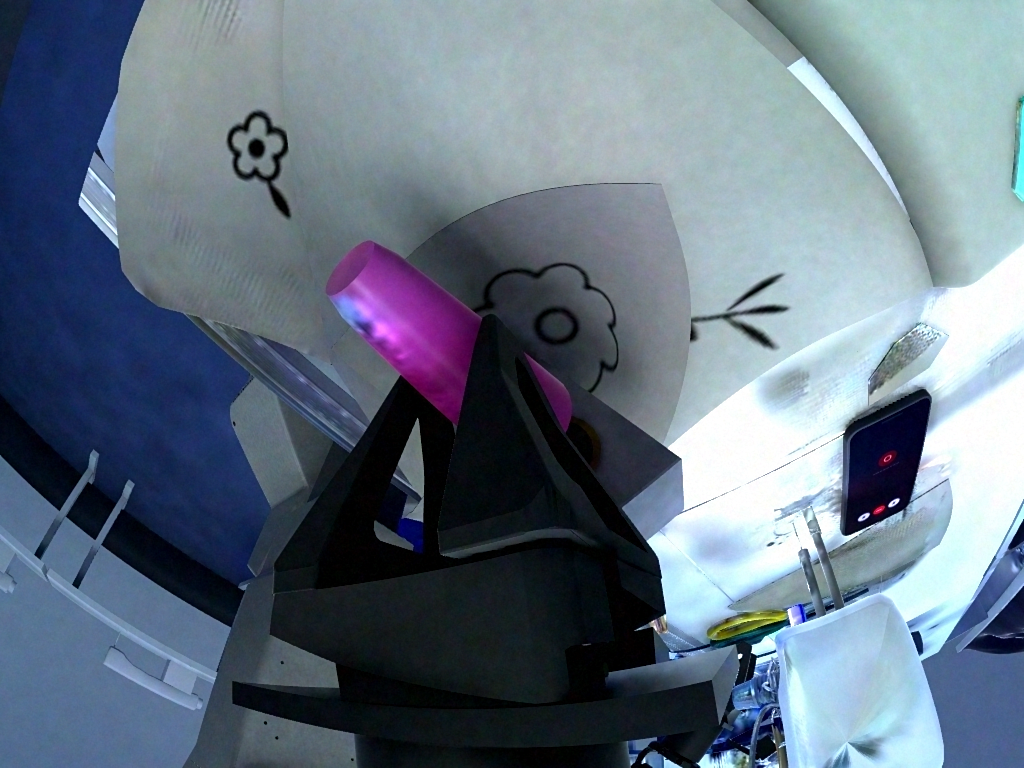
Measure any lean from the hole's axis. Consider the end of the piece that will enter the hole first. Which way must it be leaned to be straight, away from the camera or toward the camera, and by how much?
Toward the camera, 12°

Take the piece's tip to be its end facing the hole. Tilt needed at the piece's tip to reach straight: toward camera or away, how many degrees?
Toward, 12°

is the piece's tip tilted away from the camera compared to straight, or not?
yes

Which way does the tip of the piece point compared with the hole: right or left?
Right

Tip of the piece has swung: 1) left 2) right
2

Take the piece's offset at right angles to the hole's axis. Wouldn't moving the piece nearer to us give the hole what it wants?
Yes

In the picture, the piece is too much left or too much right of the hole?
Too much left

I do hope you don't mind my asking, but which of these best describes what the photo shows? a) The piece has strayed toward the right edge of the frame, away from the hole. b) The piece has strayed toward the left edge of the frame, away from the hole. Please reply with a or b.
b
